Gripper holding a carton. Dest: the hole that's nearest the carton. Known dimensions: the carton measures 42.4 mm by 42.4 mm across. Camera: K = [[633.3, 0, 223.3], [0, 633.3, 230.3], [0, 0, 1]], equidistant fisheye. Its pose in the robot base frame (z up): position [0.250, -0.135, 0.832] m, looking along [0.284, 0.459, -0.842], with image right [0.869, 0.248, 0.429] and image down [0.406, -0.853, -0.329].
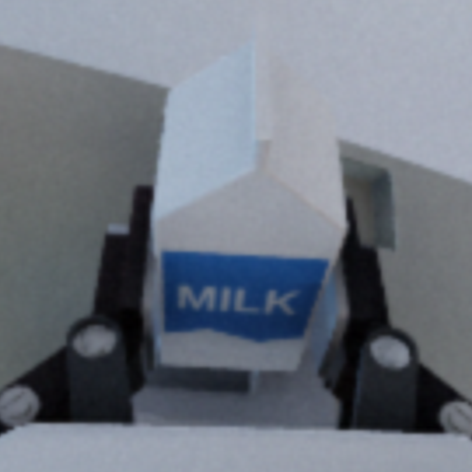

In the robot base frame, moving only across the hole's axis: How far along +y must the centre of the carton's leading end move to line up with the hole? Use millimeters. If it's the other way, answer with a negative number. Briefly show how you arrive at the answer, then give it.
Move right ≈ -11.6 mm, along [0.90, 0.17, 0.39]
Move to the far side ≈ -1.7 mm, along [-0.13, 0.98, -0.14]
y: -11.6 × 0.17 + -1.7 × 0.98 = -3.6 mm
Final answer: -3.6

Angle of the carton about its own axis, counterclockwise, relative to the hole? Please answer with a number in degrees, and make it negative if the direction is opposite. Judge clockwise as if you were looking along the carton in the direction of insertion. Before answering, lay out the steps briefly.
Across its leading end, its midline runs from [165, 306] to [294, 313]
Matched to the hole, that would run from [165, 305] to [294, 314]
So it's rolled about 1° counterclockwise
Final answer: +1

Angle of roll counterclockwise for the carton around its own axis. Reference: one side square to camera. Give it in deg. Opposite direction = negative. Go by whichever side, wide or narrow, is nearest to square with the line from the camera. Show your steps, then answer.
Across its leading end, its midline runs from [165, 306] to [294, 313]
Square to the camera, that would run from [165, 301] to [294, 318]
So it's rolled about 5° counterclockwise
Final answer: +5

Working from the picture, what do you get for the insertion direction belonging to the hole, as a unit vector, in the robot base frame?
[0.41, -0.08, -0.91]

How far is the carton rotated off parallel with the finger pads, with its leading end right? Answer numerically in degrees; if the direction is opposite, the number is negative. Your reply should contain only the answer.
0

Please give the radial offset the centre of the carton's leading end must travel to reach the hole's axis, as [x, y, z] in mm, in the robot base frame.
[-10.2, -3.7, -4.3]

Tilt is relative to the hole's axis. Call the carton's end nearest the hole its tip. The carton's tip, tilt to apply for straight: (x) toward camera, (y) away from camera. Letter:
y

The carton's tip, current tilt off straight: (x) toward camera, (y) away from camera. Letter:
x

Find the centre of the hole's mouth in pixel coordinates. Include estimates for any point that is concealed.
[193, 328]

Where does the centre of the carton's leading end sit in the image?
[230, 310]

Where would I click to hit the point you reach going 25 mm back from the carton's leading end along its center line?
[235, 267]

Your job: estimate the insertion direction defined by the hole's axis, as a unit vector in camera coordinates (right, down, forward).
[-0.05, 0.53, 0.85]

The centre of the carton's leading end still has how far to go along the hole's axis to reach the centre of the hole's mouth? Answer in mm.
Can't tell exactly at this size: about 1 to 24 mm. A closer look would settle it.

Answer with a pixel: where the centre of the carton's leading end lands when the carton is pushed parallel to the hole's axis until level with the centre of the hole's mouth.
[227, 326]

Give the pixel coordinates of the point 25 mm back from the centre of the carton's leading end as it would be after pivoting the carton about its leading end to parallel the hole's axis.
[235, 274]
